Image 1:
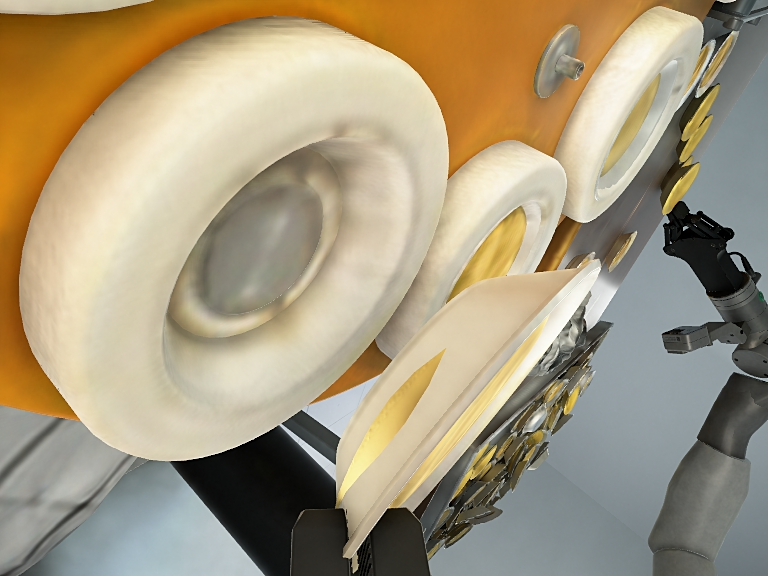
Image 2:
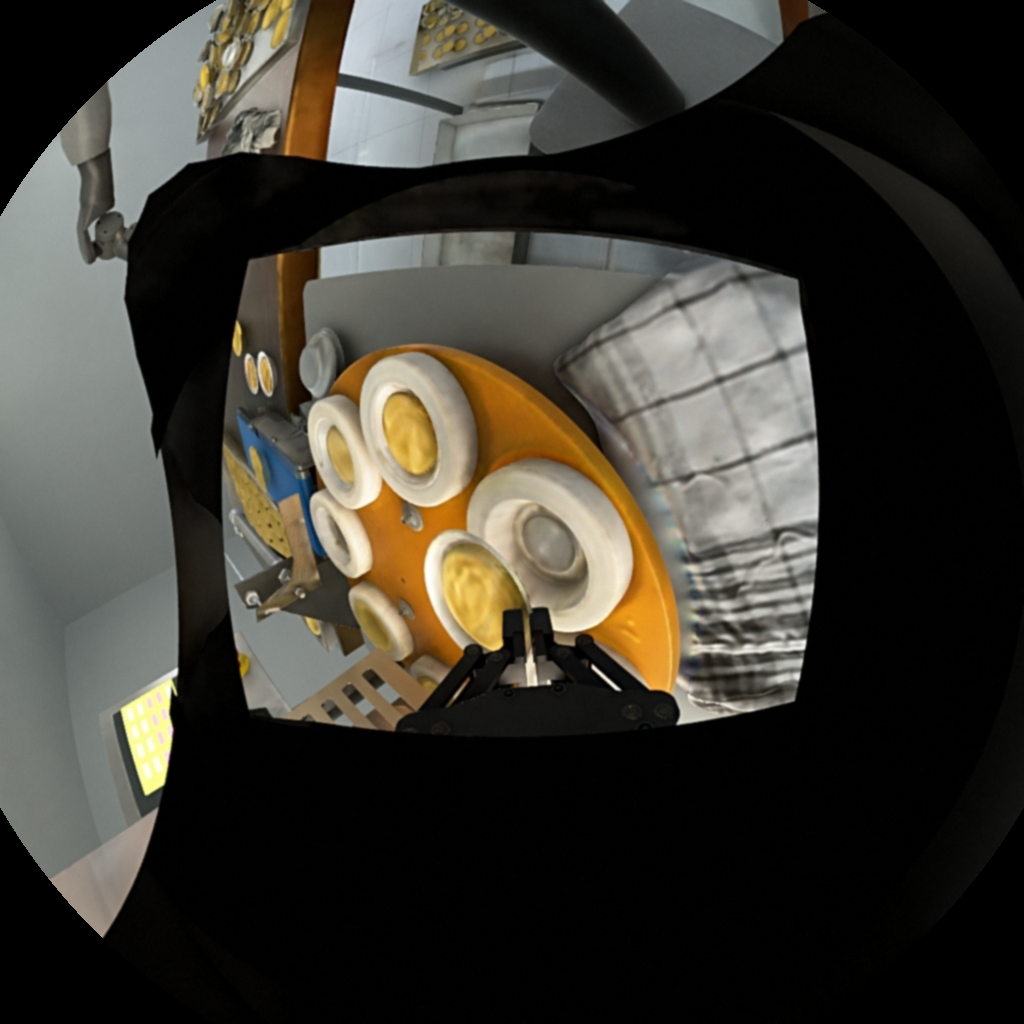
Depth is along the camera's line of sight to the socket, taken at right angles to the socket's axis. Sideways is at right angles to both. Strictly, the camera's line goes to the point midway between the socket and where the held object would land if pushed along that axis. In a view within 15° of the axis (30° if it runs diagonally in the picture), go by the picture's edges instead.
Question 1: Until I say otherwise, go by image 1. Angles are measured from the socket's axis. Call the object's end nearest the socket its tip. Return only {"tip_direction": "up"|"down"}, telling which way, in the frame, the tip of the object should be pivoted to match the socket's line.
{"tip_direction": "down"}
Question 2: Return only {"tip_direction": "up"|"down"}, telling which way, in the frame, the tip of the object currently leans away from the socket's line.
{"tip_direction": "up"}
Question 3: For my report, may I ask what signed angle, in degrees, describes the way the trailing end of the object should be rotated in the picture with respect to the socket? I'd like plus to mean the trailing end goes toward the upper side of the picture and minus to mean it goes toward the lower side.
+2°
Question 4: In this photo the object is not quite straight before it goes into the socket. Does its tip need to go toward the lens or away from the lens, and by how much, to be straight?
Away from the lens, 6°
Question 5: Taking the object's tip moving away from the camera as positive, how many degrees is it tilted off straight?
-6°
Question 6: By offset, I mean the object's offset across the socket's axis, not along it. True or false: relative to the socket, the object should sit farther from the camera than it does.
True
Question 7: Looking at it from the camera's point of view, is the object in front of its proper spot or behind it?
front
